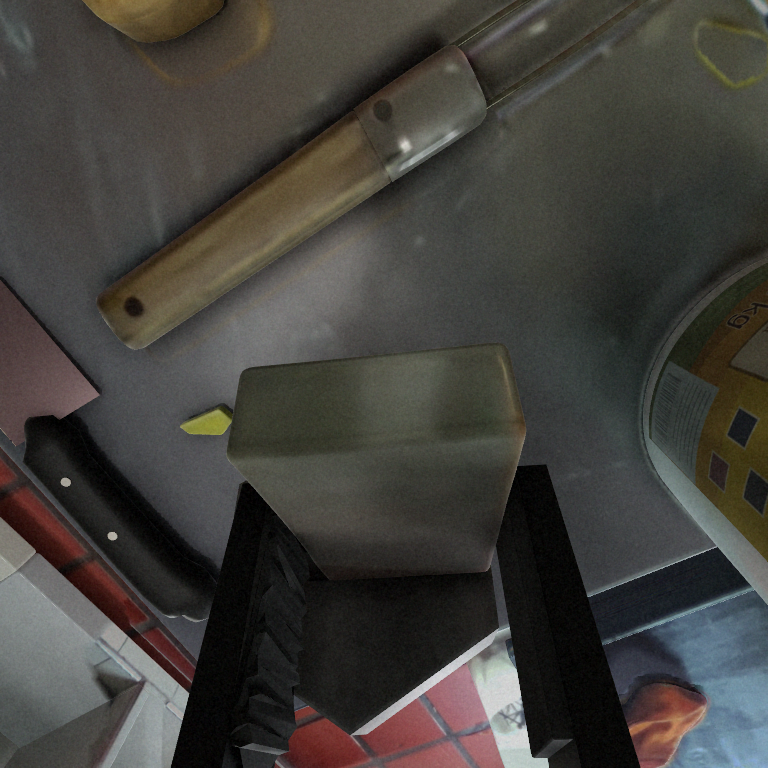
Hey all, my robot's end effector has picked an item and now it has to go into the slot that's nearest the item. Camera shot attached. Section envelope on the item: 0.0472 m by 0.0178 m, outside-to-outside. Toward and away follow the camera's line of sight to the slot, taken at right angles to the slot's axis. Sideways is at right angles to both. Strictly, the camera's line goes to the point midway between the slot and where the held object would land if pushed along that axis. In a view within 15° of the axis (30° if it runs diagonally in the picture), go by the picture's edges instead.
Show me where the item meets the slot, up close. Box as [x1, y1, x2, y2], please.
[200, 290, 620, 710]
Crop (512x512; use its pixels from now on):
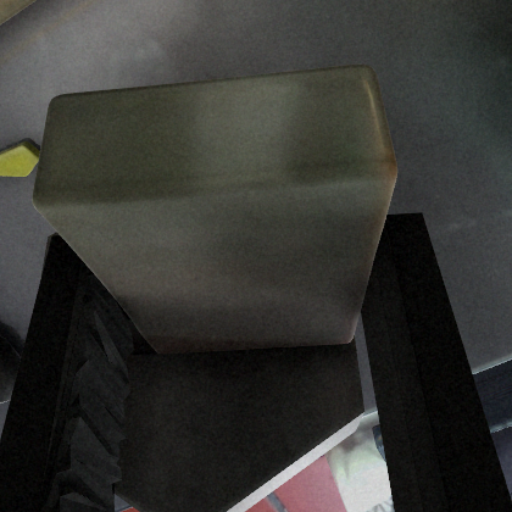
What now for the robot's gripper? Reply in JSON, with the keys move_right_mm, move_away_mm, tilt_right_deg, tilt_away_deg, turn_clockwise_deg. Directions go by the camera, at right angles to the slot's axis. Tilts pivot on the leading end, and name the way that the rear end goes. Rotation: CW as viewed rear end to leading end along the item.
{"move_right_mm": -14.2, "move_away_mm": 6.3, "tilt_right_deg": 0, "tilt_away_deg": 1, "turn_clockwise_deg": 1}
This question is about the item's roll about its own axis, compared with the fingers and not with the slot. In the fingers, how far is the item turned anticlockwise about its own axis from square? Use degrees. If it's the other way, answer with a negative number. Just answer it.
0
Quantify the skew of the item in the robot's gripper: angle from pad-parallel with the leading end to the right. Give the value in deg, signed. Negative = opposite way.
0
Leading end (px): x=250, y=312
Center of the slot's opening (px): x=187, y=313
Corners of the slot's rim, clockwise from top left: x=98, y=281, x=282, y=272, x=287, y=348, x=89, y=356
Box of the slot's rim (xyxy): [89, 272, 287, 356]
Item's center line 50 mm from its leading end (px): x=229, y=229
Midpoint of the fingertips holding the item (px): x=239, y=267
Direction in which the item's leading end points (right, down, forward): [0.11, 0.56, 0.82]
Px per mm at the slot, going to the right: 4.1
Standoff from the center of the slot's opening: 0.9 mm
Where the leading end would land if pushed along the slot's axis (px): x=250, y=313
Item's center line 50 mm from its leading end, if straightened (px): x=228, y=225
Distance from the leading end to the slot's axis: 15.5 mm
